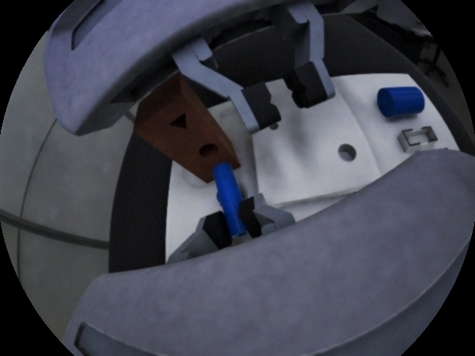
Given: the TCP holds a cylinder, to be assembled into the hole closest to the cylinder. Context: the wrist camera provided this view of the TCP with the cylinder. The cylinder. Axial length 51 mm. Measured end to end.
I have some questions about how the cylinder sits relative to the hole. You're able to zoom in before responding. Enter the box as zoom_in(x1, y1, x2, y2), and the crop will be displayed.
zoom_in(140, 80, 290, 230)
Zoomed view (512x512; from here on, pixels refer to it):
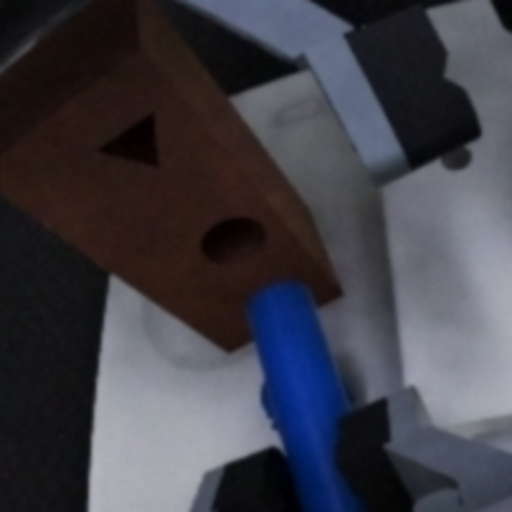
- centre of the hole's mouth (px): x=234, y=242
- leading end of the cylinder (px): x=278, y=300
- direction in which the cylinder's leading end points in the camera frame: [-0.29, -0.84, 0.46]
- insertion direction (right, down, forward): [-0.31, -0.82, 0.48]
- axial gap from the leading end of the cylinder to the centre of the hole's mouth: 20 mm
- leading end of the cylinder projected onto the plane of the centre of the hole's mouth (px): x=257, y=234
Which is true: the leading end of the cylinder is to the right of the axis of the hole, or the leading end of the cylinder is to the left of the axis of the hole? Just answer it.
right
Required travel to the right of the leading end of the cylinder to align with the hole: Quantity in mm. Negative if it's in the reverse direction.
-6
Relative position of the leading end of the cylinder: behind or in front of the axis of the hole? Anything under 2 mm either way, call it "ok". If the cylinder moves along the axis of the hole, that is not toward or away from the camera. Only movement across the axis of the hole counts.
ok
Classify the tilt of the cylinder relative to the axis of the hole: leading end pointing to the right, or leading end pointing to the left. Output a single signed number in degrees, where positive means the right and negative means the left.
+1.1
